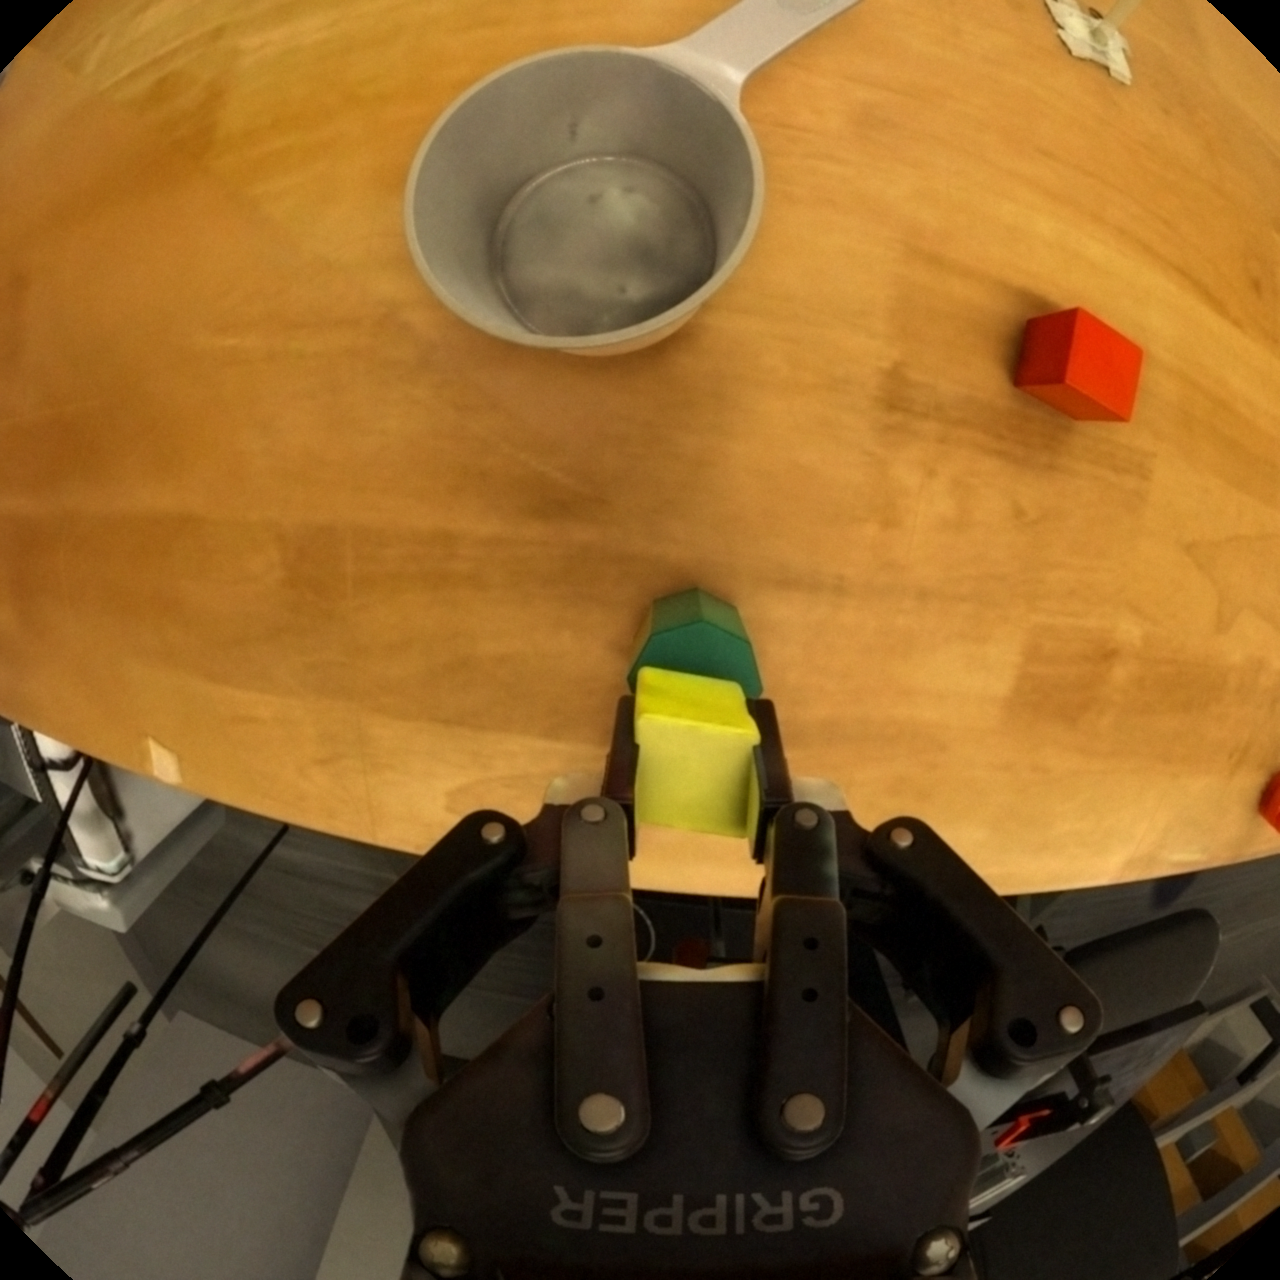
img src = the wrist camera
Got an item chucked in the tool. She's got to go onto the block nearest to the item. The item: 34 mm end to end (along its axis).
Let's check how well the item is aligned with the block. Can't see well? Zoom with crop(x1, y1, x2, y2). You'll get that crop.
crop(520, 520, 840, 840)
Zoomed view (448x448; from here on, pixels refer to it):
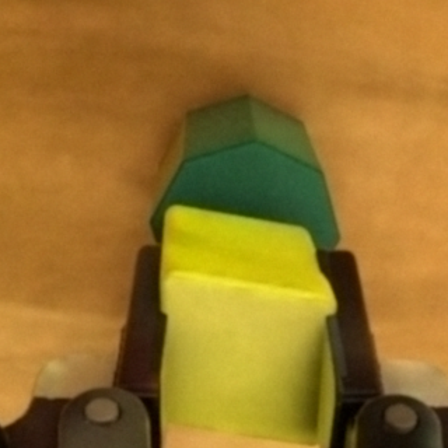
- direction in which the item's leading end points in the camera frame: [0.03, -0.27, 0.96]
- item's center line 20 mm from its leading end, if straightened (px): (239, 334)
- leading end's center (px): (236, 283)
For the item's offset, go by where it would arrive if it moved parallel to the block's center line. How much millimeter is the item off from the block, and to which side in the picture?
2.9 mm to the left
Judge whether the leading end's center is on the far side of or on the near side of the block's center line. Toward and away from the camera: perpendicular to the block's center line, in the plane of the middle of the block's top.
far side
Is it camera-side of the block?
No.
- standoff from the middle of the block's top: 8.5 mm
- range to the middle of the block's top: 17.0 cm
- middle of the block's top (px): (245, 232)
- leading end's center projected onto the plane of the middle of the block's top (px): (234, 264)
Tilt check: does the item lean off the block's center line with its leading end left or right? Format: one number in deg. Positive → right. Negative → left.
-1
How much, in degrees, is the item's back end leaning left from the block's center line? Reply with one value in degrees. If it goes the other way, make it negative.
-1
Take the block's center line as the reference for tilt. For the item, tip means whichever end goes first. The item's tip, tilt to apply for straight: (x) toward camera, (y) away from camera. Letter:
x
